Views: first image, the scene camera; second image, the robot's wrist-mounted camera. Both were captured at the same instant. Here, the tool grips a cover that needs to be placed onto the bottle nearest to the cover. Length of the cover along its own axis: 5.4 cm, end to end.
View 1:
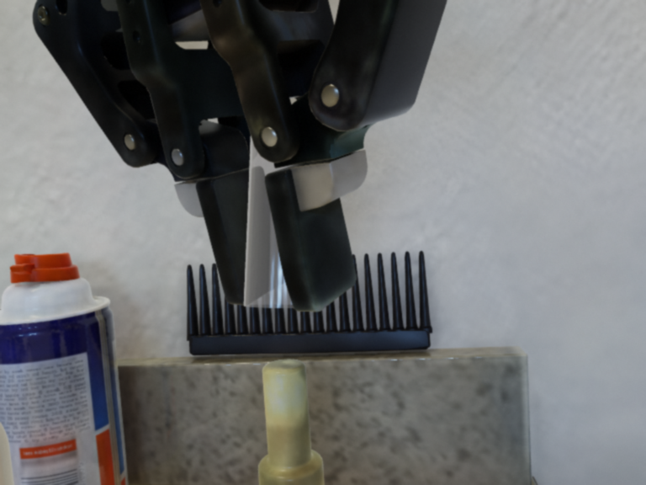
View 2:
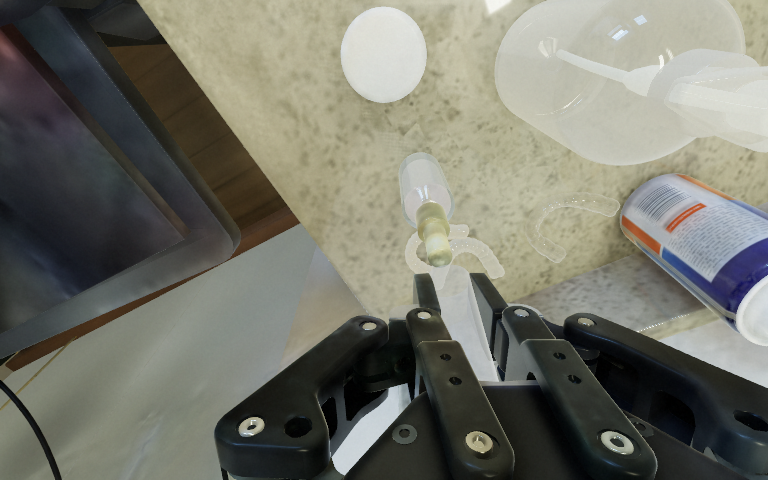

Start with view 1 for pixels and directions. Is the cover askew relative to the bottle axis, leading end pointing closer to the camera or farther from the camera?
Closer

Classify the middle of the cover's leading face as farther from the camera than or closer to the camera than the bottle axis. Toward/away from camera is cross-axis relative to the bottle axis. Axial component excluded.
Farther

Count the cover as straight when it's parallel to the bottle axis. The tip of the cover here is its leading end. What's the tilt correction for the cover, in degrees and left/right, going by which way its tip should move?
5° right

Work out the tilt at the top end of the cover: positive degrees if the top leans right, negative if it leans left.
+5°

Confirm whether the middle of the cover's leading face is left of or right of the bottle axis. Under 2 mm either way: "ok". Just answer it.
ok

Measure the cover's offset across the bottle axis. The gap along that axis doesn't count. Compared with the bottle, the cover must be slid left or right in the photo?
Left

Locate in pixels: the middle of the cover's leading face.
x=282, y=306

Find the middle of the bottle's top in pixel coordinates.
x=283, y=364

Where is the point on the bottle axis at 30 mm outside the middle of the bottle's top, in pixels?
x=276, y=257

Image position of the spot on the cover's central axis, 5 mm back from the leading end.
x=282, y=288

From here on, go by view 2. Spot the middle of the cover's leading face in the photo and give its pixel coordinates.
x=446, y=281

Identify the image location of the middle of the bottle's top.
x=440, y=258

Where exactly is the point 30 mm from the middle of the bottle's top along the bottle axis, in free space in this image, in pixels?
x=449, y=296

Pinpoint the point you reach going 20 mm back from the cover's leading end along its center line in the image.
x=454, y=315

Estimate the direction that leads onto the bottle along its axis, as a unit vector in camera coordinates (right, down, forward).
[0.01, -0.49, 0.87]

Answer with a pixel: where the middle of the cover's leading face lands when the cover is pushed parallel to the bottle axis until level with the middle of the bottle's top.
x=442, y=262

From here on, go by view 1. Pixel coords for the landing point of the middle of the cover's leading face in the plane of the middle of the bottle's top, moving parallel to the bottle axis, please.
x=285, y=361

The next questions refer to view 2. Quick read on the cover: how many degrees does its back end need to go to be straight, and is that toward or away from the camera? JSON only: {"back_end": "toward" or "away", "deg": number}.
{"back_end": "toward", "deg": 10}

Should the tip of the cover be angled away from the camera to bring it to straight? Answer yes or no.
yes
